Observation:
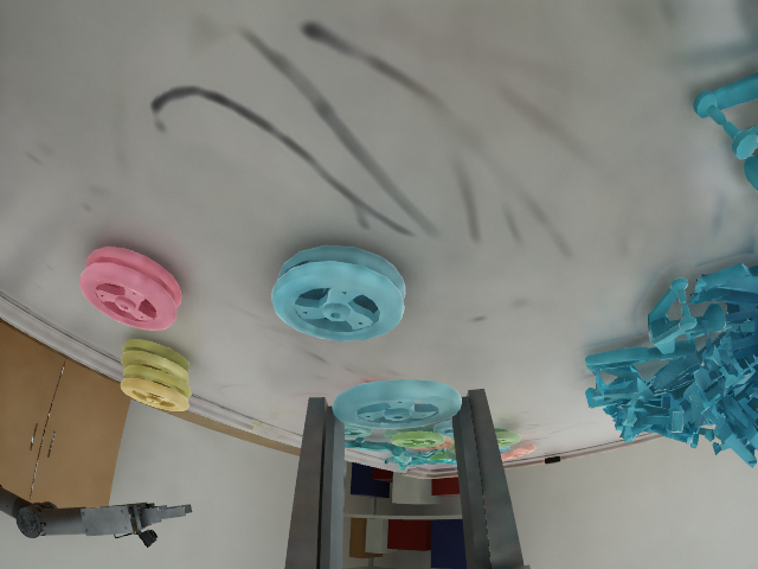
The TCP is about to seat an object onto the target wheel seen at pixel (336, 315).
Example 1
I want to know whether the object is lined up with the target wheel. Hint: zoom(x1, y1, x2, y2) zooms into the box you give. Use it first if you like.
zoom(240, 140, 660, 560)
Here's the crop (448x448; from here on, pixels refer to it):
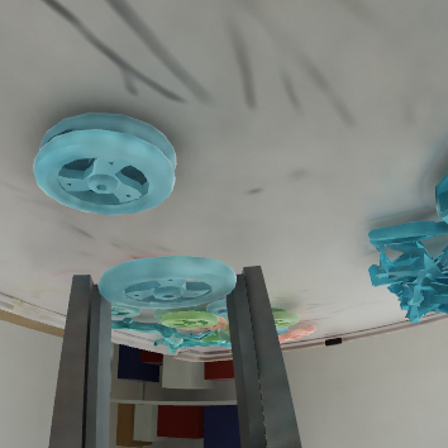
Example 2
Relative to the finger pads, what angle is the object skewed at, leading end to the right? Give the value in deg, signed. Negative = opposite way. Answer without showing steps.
0
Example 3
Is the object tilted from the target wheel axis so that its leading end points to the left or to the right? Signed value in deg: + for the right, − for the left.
-4
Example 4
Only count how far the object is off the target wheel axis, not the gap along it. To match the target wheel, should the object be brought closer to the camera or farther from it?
Closer
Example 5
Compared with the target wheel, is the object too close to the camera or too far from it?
Too far
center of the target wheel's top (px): [102, 187]
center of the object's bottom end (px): [166, 275]
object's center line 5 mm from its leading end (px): [167, 296]
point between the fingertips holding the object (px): [168, 290]
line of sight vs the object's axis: 72°
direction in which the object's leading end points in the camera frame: [-0.03, -0.83, 0.56]
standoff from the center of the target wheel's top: 14.4 mm
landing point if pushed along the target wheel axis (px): [168, 218]
